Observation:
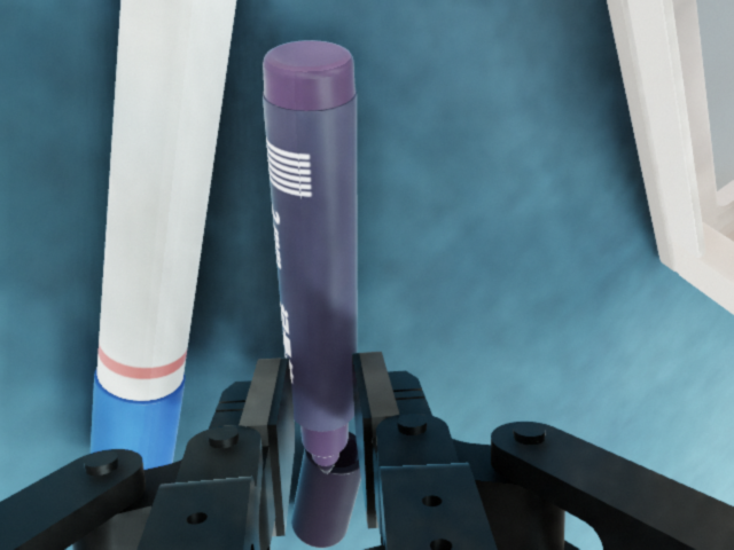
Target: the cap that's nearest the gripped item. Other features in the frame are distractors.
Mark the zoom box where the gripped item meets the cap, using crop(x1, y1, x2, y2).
crop(220, 360, 410, 550)
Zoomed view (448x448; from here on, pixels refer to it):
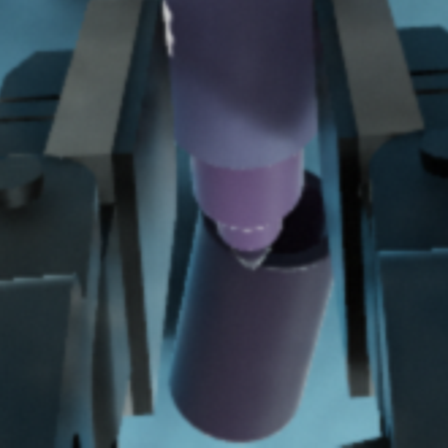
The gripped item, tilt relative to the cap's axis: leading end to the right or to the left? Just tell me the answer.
right
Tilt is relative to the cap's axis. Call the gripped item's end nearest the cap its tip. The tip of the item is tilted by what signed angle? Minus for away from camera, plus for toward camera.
-7.2°
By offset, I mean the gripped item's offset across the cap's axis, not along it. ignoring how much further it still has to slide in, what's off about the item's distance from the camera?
it's too close
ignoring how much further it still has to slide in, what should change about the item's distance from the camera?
make it farther
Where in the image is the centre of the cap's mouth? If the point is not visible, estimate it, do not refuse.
(275, 211)
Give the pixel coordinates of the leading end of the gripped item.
(251, 263)
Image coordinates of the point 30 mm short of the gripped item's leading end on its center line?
(243, 79)
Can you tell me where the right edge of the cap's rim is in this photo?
(327, 223)
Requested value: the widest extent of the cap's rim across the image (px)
107 px
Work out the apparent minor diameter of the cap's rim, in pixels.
77 px
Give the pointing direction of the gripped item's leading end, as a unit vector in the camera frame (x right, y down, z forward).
[-0.01, 0.80, 0.60]
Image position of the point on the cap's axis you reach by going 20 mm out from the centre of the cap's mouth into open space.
(304, 84)
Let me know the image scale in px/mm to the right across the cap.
8.5
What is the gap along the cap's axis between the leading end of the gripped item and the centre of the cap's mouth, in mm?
1 mm
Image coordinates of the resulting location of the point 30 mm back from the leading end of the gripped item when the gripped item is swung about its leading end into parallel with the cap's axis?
(296, 62)
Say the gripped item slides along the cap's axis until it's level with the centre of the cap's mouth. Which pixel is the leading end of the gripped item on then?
(250, 268)
